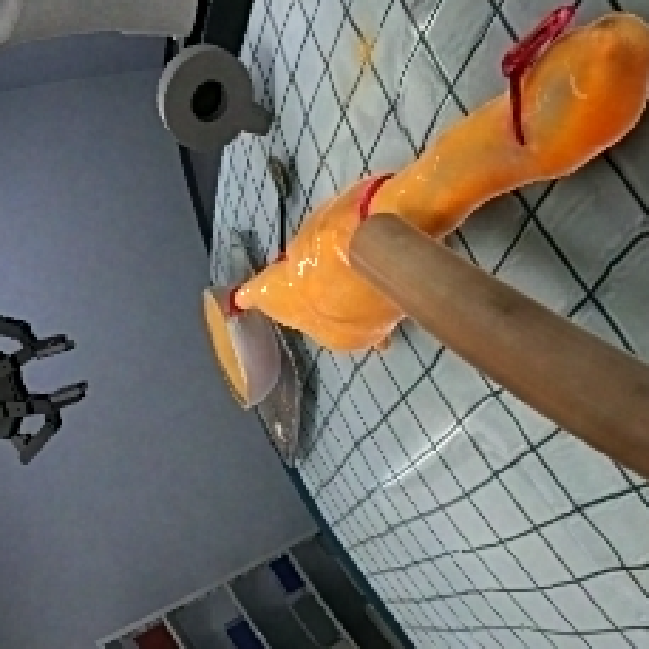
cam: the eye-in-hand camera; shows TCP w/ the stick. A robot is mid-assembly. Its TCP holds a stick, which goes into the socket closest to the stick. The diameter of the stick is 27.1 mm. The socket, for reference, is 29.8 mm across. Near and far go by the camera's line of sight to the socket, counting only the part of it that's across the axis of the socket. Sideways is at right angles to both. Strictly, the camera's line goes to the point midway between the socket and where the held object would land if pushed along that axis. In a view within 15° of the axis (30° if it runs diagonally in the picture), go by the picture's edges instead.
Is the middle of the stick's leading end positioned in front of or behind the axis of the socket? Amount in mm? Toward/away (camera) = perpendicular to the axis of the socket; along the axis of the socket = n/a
Hard to tell from this view: probably between 2.0 mm in front and 8.0 mm behind. A closer look or another angle would help.
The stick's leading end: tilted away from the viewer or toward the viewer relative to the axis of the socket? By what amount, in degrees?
Toward, 1°
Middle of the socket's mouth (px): (209, 101)
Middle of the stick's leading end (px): (377, 245)
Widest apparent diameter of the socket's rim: 43 px
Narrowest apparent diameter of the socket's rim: 36 px
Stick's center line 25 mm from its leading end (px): (415, 272)
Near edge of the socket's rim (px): (196, 88)
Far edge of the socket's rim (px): (223, 114)
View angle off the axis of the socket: 18°
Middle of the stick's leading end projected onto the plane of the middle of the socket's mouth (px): (210, 103)
